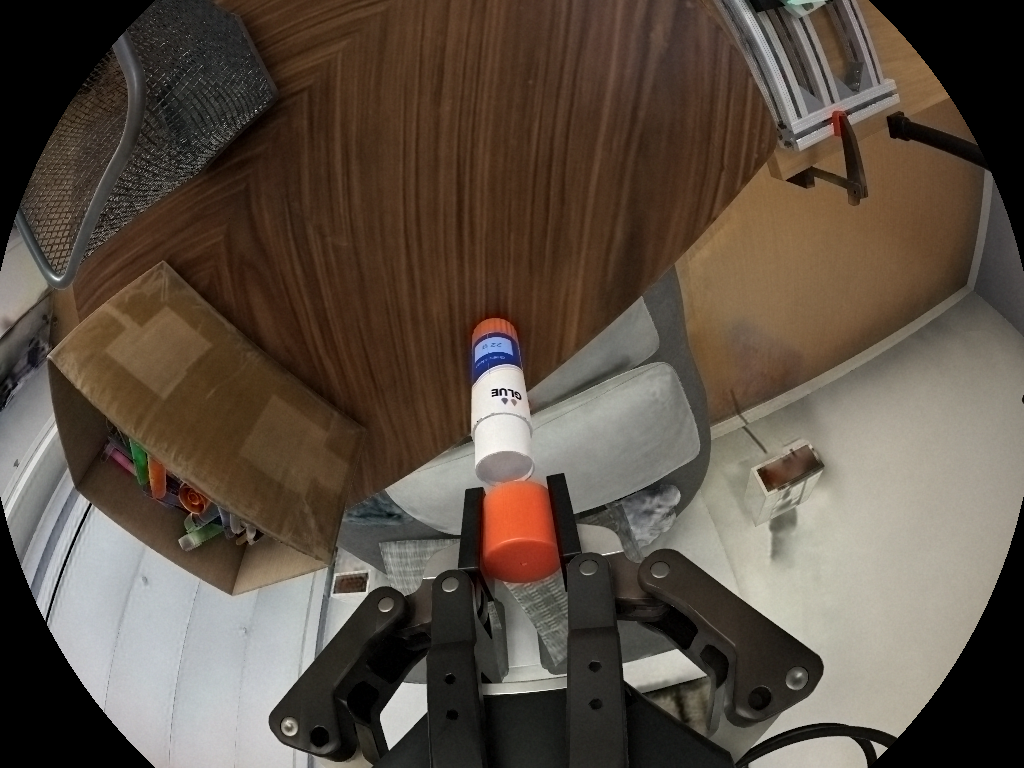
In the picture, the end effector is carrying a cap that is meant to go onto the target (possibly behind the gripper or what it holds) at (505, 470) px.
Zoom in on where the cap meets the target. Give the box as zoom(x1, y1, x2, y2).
zoom(400, 410, 590, 600)
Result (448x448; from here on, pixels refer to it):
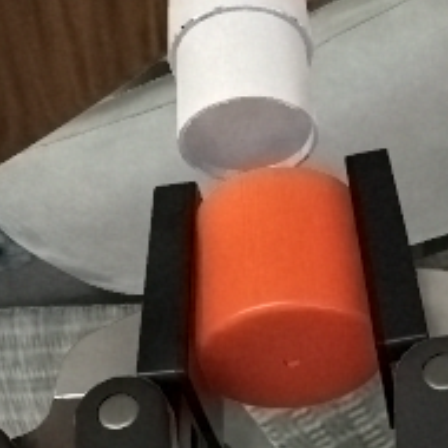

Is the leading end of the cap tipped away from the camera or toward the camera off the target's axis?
Away

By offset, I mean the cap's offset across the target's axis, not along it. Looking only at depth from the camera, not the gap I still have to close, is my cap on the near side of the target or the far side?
It's on the far side.

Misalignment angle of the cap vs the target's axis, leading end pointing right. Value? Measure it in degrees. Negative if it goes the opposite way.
1

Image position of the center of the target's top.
[248, 142]

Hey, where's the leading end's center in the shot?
[279, 226]

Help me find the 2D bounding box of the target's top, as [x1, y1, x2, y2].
[177, 96, 318, 182]

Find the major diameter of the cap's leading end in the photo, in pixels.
171 px

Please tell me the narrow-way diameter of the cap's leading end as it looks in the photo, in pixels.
115 px

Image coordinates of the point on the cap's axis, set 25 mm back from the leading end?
[291, 357]

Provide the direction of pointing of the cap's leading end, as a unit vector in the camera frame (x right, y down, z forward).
[-0.05, -0.46, 0.89]

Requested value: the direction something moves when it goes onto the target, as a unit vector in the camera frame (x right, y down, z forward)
[-0.08, -0.62, 0.78]

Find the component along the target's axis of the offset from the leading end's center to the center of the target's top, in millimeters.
14.6 mm

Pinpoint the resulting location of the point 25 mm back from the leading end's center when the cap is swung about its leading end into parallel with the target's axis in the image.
[295, 373]

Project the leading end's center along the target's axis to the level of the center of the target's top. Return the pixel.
[272, 153]
